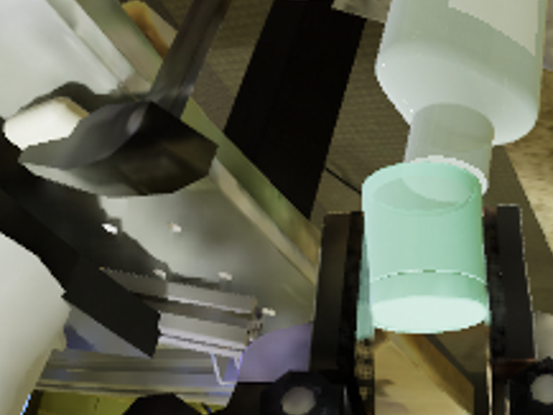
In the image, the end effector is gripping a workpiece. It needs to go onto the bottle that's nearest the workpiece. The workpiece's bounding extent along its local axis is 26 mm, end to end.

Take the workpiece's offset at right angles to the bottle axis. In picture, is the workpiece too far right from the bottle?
No

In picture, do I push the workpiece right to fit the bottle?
Yes

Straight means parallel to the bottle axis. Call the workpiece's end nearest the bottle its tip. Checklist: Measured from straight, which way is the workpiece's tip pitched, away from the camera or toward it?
The tip is pitched 4° toward the camera.

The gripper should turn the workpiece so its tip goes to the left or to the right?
So the tip goes to the right.

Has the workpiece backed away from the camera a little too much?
No
